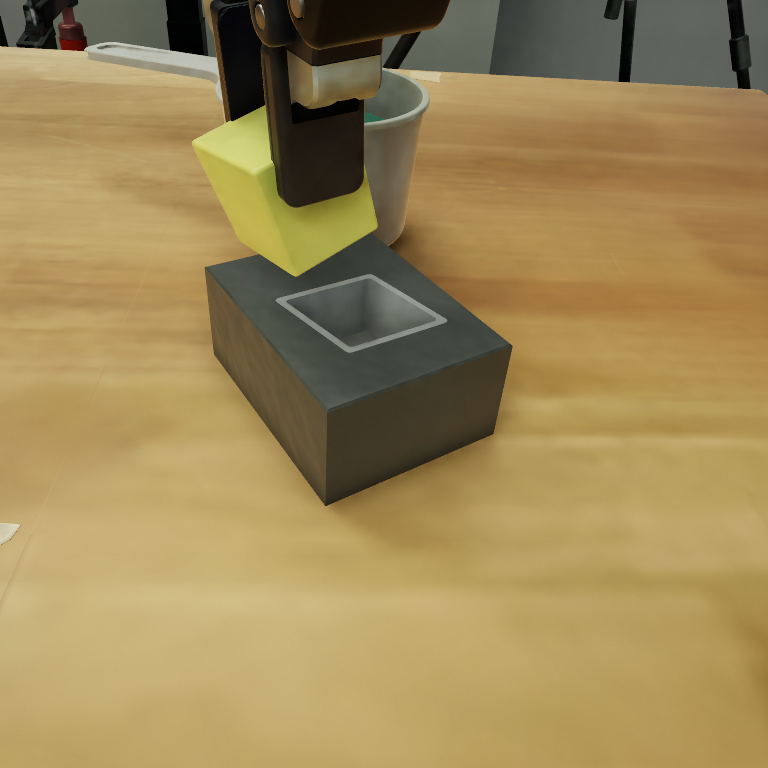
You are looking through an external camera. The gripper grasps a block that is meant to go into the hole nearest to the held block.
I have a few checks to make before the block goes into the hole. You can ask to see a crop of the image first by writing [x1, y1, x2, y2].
[80, 60, 540, 520]
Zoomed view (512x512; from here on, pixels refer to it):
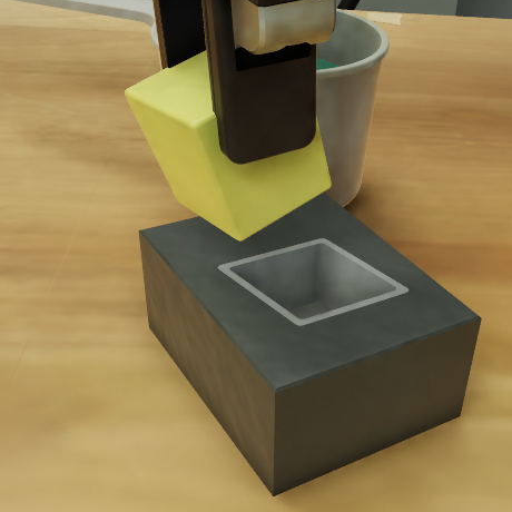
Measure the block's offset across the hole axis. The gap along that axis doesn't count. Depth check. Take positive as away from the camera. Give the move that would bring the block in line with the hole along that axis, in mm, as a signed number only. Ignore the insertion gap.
-7.2
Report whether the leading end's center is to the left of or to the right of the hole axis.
Left
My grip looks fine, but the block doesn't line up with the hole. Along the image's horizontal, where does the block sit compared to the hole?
To the left of it.
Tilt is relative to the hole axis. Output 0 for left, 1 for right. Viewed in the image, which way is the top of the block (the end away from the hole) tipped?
0
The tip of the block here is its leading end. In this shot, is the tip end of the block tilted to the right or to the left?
It's tilted to the right.
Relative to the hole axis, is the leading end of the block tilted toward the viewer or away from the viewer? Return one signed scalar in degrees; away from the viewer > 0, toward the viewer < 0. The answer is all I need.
11
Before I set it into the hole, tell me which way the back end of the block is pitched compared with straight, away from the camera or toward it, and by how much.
Toward the camera by 11°
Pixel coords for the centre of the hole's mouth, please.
(312, 278)
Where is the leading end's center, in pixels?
(253, 195)
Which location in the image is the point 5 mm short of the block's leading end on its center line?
(248, 179)
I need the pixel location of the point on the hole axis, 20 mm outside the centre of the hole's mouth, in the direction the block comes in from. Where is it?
(316, 211)
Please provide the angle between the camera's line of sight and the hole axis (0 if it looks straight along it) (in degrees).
57°
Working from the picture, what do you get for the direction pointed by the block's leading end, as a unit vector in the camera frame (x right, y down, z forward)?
[0.21, 0.62, 0.76]
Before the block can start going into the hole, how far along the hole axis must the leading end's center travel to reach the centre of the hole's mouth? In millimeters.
20.0 mm
